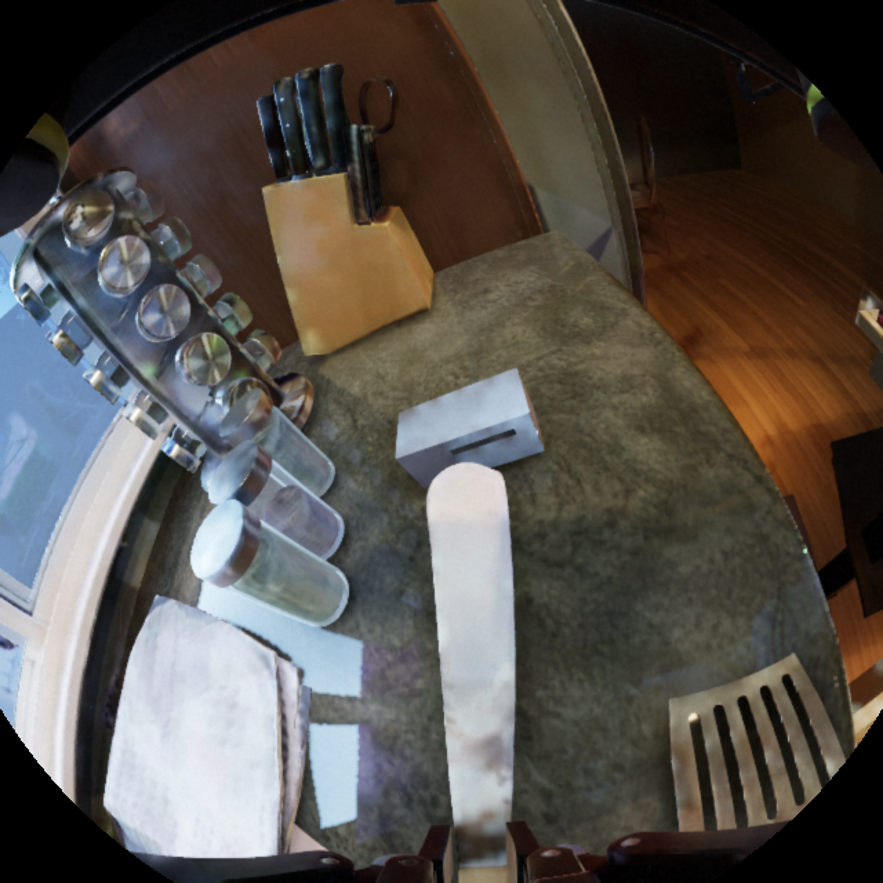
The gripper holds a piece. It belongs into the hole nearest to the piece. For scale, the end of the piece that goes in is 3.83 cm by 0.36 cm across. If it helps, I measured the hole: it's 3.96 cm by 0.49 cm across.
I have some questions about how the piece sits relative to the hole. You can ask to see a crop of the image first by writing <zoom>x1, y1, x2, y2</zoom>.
<zoom>260, 290, 710, 740</zoom>
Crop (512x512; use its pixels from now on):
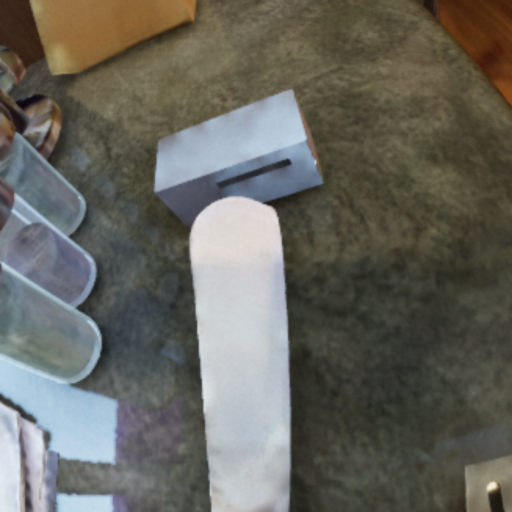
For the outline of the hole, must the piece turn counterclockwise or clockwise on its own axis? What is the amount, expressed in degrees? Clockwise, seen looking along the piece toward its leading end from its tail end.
Counterclockwise, 21°
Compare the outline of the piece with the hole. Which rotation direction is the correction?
Counterclockwise
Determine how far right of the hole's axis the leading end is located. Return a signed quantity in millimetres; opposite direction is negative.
-11
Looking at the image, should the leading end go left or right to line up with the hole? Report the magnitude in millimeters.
Right, 11 mm
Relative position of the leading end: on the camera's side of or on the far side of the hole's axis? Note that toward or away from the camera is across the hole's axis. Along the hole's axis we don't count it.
Camera's side
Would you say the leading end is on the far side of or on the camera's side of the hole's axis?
Camera's side
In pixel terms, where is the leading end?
(233, 198)
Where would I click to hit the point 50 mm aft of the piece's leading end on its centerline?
(240, 299)
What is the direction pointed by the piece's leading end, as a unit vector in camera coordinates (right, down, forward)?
[-0.02, -0.73, 0.68]
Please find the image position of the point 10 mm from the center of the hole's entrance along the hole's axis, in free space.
(254, 189)
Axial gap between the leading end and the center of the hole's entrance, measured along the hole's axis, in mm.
19 mm
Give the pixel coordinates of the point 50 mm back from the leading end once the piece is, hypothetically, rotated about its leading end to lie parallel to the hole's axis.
(240, 300)
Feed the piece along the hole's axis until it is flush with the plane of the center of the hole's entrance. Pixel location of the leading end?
(230, 168)
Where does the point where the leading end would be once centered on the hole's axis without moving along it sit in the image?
(256, 204)
